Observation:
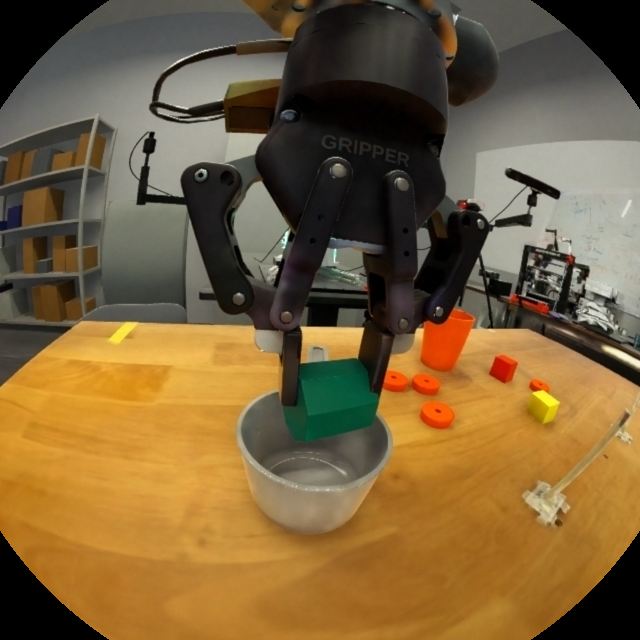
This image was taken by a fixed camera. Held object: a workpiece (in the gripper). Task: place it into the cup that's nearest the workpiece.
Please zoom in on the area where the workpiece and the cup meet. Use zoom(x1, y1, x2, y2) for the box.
zoom(160, 240, 480, 560)
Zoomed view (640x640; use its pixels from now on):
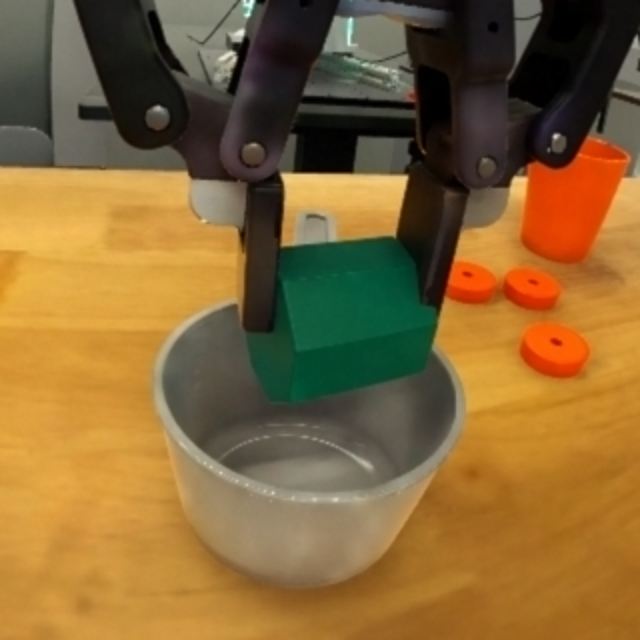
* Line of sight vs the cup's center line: 49.5°
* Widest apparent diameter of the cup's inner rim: 295 px
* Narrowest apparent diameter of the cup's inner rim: 192 px
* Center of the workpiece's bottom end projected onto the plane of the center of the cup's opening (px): (323, 375)
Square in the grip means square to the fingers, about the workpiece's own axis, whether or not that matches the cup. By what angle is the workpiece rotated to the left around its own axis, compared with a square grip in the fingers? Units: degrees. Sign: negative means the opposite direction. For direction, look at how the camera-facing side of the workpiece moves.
-12.5
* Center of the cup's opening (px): (311, 374)
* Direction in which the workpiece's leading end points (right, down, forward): [-0.12, 0.95, 0.31]
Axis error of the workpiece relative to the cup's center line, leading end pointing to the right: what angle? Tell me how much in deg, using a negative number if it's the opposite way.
+0.1
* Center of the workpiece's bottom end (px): (324, 372)
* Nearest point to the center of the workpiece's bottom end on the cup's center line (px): (312, 371)
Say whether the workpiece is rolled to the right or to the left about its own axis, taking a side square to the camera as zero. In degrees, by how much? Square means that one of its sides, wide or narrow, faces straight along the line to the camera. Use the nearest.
Right, 30.4°
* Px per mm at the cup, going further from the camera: 2.3
